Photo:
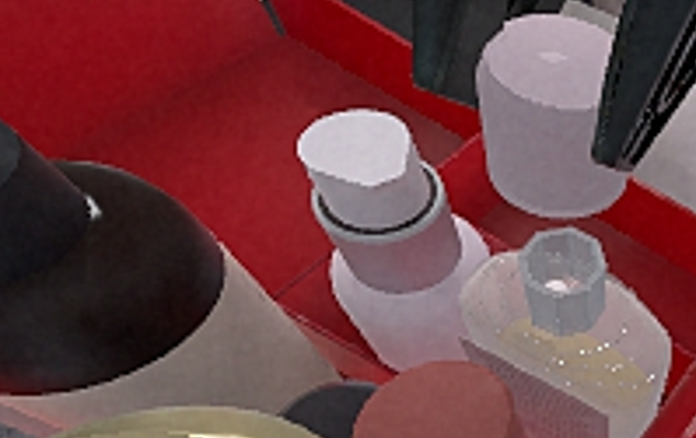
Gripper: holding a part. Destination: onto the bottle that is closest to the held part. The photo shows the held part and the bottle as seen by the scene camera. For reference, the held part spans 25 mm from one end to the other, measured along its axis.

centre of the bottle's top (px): (562, 261)
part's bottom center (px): (560, 168)
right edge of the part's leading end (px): (627, 169)
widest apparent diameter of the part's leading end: 140 px
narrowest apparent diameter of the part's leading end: 96 px
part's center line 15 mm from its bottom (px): (561, 101)
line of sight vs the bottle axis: 30 degrees
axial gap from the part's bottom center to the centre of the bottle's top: 31.3 mm
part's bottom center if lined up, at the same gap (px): (554, 167)
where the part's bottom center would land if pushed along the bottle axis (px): (568, 261)
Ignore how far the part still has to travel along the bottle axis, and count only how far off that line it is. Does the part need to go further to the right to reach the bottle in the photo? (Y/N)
N
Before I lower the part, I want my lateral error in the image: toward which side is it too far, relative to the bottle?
The right.
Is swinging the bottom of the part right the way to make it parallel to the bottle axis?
yes
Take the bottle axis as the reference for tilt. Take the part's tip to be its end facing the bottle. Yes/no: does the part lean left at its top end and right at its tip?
no
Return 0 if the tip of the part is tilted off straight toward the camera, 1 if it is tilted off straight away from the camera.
0
